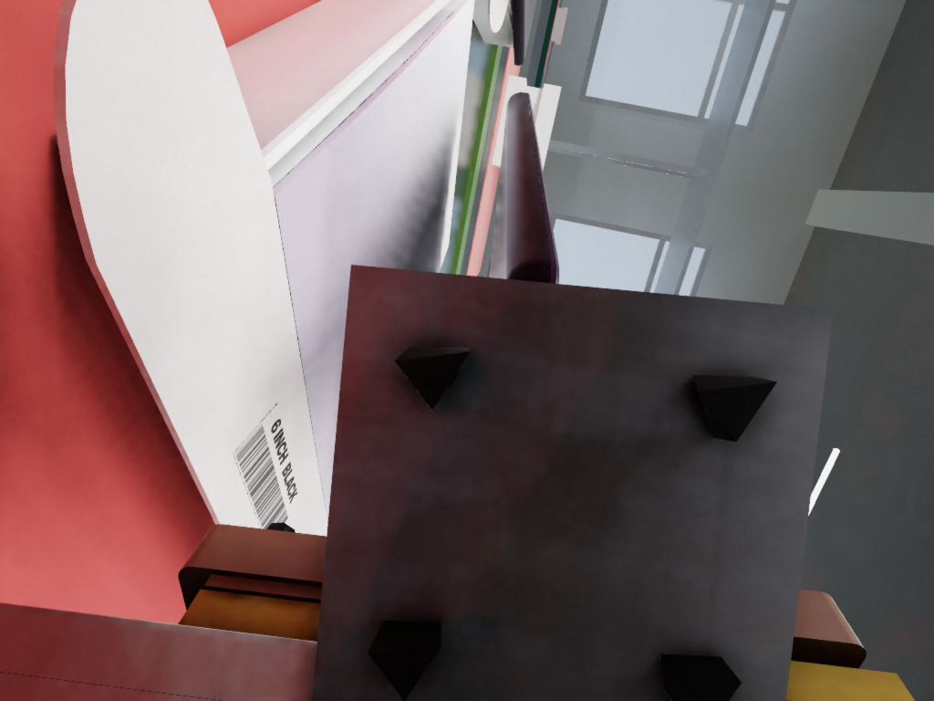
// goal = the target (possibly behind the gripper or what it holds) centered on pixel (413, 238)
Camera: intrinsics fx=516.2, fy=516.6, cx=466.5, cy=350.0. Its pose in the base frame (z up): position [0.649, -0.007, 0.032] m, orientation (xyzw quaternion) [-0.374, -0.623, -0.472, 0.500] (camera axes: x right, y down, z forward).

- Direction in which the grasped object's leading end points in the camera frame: [-1.00, -0.09, 0.01]
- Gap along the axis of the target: 31 mm
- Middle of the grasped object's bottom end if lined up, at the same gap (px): [501, 256]
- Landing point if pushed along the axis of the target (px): [401, 294]

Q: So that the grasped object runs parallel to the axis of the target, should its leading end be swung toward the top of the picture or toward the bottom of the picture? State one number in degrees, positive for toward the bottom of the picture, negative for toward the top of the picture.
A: -6.6

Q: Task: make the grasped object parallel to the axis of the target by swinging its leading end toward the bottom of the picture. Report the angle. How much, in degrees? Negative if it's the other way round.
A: -6.6

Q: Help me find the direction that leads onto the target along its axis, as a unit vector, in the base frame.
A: [0.00, 0.00, -1.00]

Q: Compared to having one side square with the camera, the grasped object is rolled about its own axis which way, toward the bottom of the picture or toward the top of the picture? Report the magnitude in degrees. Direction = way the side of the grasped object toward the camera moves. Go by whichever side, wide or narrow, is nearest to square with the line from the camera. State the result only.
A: Down, 32.2 degrees

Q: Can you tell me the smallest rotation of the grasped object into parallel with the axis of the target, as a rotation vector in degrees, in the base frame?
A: [0, 7, 0]

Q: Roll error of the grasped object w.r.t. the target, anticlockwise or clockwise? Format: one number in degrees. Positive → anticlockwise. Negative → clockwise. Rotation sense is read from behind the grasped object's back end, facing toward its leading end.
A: -7.9

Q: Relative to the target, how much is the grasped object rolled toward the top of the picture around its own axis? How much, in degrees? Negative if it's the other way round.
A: +7.9

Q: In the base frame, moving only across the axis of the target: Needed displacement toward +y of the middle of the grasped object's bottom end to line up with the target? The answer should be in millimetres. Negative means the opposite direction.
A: -6

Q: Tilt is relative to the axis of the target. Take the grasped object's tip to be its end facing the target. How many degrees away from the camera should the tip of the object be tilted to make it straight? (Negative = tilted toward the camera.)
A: 3.4°

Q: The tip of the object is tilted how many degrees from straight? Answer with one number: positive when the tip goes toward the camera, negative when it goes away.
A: +3.4°
